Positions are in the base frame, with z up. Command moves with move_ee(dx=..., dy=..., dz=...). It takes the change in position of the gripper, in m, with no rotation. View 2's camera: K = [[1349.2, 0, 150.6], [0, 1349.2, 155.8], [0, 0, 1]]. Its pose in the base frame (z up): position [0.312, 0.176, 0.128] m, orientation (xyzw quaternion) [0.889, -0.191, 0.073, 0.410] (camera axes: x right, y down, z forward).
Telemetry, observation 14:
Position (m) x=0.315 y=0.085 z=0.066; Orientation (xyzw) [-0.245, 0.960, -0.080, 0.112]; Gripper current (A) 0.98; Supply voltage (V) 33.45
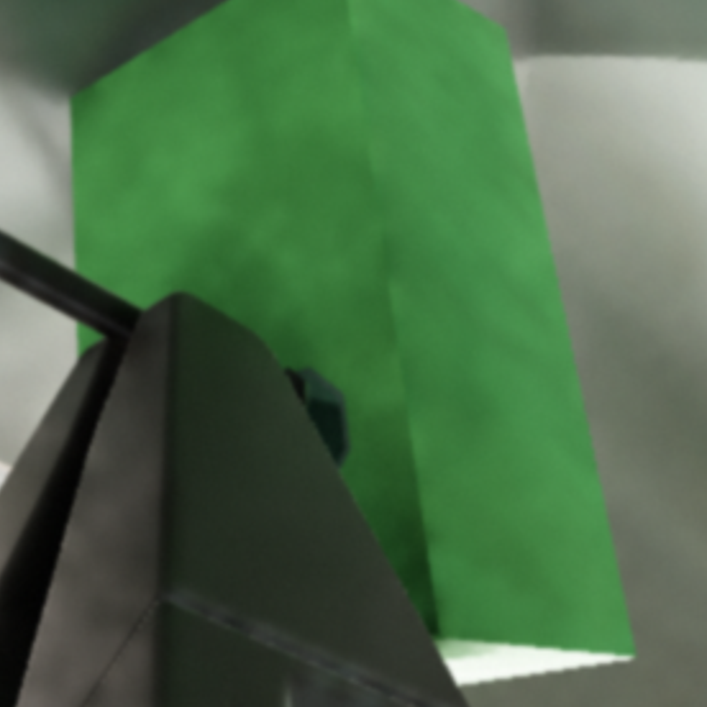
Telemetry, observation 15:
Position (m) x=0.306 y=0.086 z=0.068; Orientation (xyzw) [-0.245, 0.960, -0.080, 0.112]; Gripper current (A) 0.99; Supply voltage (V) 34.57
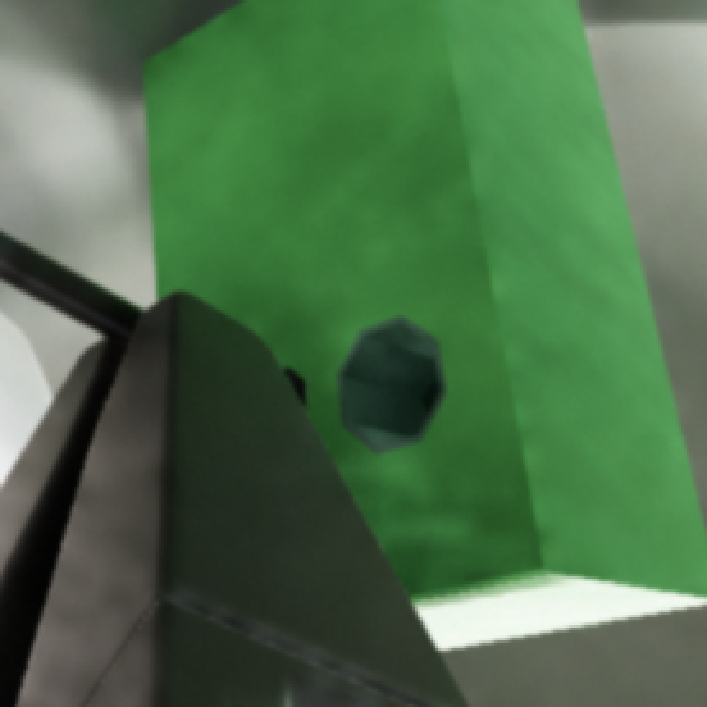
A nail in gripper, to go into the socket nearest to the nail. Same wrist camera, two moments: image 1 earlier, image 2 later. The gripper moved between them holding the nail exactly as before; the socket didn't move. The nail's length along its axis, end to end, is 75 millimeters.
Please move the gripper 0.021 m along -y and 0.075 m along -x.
move_ee(dx=-0.075, dy=-0.021, dz=0.000)
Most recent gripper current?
0.99 A
